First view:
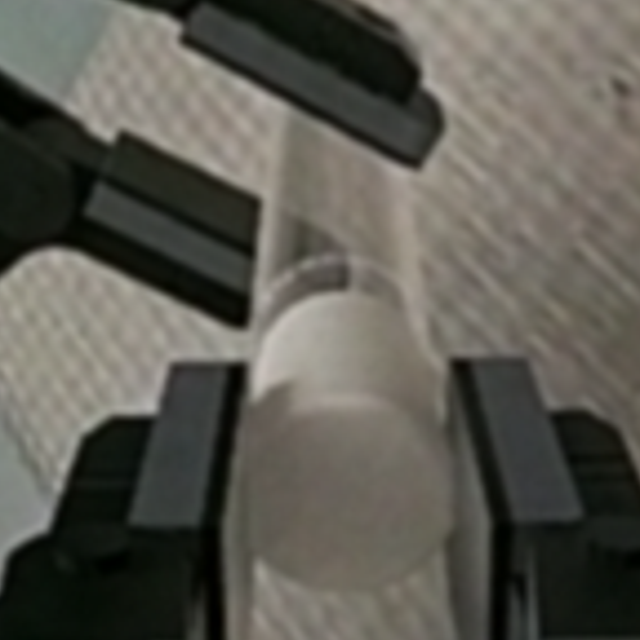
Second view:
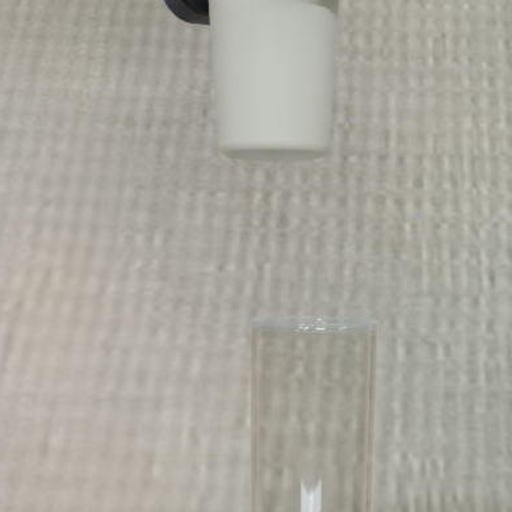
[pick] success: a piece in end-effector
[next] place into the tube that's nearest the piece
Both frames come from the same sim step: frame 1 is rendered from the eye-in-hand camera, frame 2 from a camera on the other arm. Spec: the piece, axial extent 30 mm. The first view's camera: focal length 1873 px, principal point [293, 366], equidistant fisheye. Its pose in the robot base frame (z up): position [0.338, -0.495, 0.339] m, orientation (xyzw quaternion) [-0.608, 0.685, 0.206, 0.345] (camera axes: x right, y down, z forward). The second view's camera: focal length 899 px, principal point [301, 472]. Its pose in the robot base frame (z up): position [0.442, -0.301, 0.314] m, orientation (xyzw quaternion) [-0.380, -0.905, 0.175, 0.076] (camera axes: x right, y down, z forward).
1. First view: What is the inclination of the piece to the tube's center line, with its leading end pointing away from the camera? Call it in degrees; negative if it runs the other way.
0

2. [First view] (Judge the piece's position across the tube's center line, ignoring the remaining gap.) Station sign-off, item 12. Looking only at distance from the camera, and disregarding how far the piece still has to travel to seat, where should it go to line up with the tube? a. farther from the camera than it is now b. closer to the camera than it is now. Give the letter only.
a

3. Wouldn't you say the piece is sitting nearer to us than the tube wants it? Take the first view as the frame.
Yes

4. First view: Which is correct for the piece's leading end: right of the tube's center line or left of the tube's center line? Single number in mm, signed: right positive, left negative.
0.3

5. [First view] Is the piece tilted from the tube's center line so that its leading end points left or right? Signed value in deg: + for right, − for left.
0
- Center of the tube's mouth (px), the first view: [339, 339]
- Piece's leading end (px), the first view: [341, 363]
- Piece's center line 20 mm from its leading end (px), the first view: [344, 451]
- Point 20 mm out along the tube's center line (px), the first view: [339, 413]
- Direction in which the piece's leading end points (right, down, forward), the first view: [0.01, -0.39, 0.92]
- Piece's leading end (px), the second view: [273, 156]
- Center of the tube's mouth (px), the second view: [314, 319]
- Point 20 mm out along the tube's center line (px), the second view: [316, 185]
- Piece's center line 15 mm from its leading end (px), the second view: [273, 45]
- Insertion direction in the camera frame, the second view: [-0.02, 0.97, 0.23]
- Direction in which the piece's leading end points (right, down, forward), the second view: [-0.01, 0.97, 0.23]
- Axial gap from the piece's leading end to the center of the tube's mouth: 23.8 mm
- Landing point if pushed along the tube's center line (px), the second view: [272, 320]
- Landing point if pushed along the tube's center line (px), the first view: [340, 279]

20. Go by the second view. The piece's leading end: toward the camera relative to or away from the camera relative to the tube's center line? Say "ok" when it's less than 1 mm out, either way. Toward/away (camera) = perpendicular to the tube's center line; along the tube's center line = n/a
Toward

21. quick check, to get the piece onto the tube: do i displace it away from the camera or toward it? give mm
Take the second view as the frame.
away from the camera, 3.3 mm
